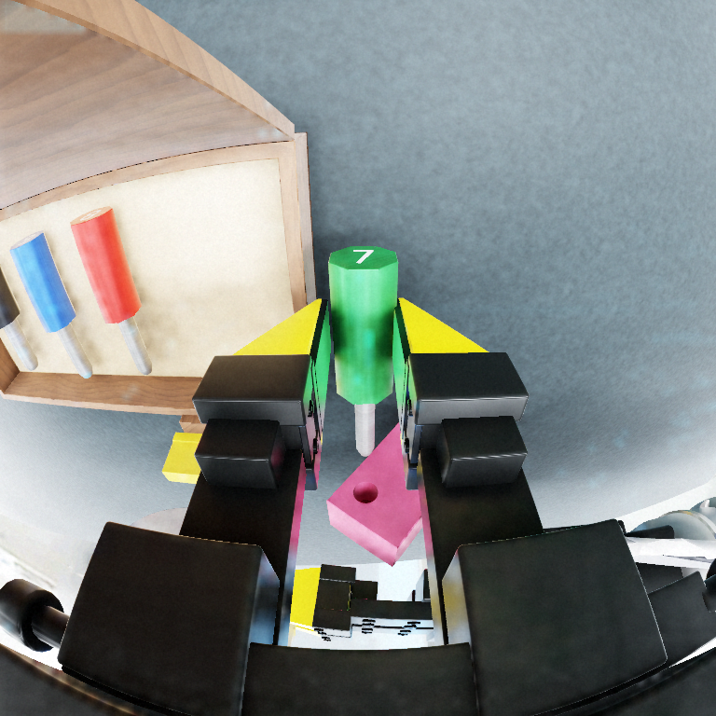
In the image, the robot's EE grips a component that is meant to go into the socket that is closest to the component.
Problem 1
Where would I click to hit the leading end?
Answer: (365,452)
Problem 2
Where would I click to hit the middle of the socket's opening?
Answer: (365,492)
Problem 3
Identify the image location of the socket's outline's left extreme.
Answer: (353,492)
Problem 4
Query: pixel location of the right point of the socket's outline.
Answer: (378,492)
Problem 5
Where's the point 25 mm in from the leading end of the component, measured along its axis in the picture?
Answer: (364,407)
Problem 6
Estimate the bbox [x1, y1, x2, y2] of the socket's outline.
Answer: [353, 481, 378, 503]
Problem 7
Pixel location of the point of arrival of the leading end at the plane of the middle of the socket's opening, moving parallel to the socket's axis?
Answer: (364,474)
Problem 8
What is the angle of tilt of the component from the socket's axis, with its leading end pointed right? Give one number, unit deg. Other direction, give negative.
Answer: 1
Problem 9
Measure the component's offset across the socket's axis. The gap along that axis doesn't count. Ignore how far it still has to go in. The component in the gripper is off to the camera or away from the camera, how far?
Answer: Away from the camera, 9 mm.
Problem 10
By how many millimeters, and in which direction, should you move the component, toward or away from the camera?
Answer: 9 mm toward the camera
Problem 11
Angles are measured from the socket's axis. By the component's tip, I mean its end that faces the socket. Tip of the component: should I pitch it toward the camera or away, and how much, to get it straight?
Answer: Away, 4°
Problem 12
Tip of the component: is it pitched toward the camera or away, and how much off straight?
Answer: Toward, 4°
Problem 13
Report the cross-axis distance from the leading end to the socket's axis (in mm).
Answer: 9
